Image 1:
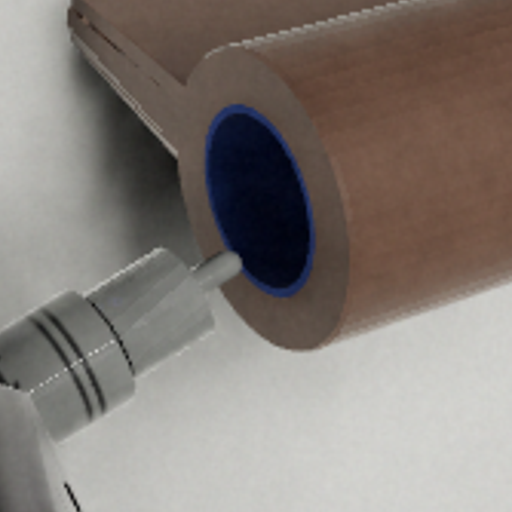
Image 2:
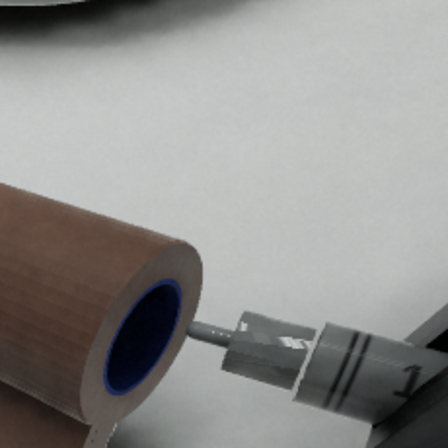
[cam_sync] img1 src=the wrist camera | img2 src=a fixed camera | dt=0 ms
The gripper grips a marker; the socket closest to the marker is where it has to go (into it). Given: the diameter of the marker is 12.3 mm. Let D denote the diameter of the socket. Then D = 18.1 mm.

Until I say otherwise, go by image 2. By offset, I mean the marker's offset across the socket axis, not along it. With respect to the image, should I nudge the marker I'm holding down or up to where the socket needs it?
down
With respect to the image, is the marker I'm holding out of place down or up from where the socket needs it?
up
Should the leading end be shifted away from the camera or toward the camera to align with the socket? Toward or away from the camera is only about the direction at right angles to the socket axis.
toward
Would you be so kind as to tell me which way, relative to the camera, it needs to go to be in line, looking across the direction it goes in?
Toward the camera
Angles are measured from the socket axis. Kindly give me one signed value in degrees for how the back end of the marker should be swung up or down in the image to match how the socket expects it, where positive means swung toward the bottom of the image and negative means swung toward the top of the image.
+6°
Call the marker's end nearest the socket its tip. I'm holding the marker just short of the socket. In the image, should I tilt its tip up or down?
Up
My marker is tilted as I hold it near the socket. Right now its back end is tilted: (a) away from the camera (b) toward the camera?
a
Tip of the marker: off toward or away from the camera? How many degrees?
Toward, 14°
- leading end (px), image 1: (239, 256)
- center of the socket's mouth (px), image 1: (257, 201)
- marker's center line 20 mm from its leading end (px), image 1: (71, 361)
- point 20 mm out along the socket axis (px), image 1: (81, 253)
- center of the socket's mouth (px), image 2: (143, 338)
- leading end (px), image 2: (186, 327)
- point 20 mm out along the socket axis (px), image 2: (275, 393)
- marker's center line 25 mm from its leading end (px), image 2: (378, 381)
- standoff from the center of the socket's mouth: 0.39 cm
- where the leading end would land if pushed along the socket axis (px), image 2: (162, 318)
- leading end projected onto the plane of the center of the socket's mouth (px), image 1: (272, 246)
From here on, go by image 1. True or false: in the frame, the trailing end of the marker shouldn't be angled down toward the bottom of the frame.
True
